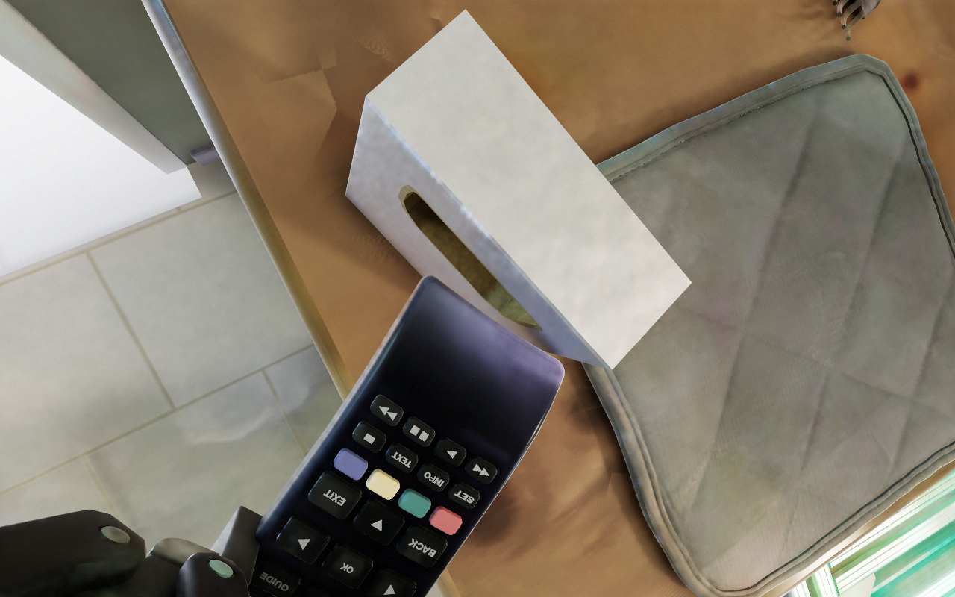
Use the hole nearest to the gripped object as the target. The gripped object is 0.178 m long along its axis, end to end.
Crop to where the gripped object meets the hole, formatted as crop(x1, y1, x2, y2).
crop(120, 7, 710, 597)
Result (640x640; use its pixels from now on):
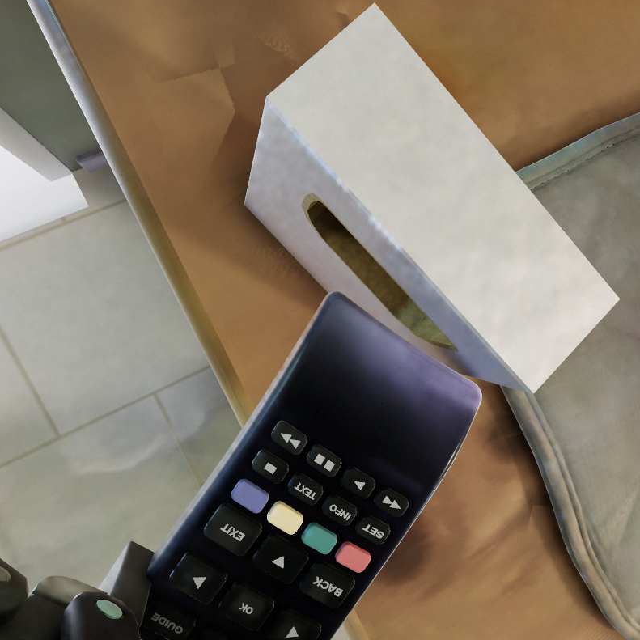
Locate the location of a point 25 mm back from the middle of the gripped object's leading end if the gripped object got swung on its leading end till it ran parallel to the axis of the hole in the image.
(333,413)
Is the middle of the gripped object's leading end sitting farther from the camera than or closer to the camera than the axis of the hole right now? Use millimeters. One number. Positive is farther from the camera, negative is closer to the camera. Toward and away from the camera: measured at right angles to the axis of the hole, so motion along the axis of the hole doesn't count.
-1.9
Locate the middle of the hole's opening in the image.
(372,276)
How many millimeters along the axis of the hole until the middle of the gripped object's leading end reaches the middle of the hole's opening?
4.5 mm
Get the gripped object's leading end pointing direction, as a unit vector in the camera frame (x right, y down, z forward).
[0.57, -0.82, 0.00]
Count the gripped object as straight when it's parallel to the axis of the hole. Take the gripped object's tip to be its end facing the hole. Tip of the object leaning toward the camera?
Yes
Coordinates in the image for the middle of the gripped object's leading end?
(408,336)
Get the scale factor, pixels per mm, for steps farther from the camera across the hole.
0.9
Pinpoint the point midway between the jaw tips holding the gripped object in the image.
(201,628)
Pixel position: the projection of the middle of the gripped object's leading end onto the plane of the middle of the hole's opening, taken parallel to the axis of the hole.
(421,323)
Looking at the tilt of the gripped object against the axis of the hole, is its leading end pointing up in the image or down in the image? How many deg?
10 deg up
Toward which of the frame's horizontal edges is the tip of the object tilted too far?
Toward the top edge
